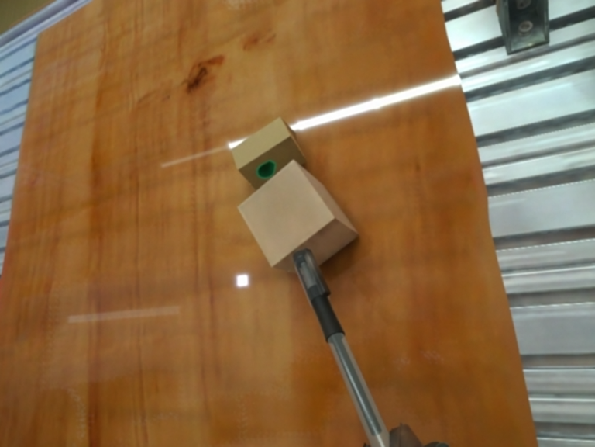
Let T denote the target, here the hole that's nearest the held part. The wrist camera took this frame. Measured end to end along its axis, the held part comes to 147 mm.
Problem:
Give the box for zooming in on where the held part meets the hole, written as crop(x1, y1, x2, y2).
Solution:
crop(210, 100, 420, 310)
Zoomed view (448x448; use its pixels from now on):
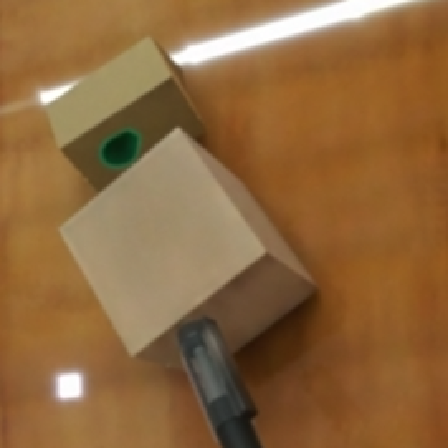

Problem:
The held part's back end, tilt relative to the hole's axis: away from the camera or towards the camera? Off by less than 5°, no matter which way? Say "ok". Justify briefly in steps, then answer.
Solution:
Leading end at (194, 329)
30 mm back along its center line: (225, 400)
If it were straight, that would be at (224, 403)
The difference has a component of 2.4 px towards the camera
At about 1.9 px/mm, that's 2.4 / 1.9 = 1.3 mm
Its back end leans asin(1.3 / 30) = 2° that way, so its leading end points away from the camera
Answer: ok

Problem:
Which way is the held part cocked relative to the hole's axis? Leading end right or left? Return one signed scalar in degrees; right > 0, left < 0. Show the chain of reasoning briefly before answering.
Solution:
Leading end at (194, 329)
30 mm back along its center line: (225, 400)
If it were straight, that would be at (224, 403)
The difference has a component of 2.3 px right
At about 3.4 px/mm, that's 2.3 / 3.4 = 0.7 mm
Its back end leans asin(0.7 / 30) = 1° that way, so its leading end points left
Answer: -1
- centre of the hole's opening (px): (121, 148)
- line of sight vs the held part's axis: 49°
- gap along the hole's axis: 101.6 mm
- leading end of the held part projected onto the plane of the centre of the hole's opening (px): (121, 149)
